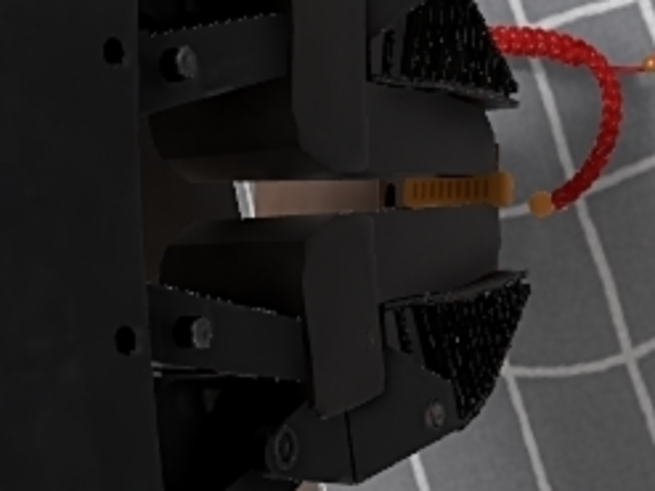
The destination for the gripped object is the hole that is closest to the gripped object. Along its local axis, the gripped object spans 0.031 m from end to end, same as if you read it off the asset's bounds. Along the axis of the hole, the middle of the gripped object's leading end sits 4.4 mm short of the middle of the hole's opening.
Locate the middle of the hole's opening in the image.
[390, 202]
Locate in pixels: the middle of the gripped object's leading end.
[407, 191]
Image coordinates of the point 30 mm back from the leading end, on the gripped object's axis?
[508, 188]
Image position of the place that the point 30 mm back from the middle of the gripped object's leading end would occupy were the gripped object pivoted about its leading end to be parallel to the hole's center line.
[531, 189]
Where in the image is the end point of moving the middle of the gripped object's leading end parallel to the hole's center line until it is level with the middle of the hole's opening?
[390, 191]
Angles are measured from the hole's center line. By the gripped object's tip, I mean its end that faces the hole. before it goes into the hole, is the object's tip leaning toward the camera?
no
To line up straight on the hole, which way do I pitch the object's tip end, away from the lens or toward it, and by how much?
Toward the lens, 20°
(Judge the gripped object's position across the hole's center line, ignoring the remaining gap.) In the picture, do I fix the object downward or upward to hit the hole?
Fix it downward in the picture.
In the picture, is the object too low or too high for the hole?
It's too high in the picture.
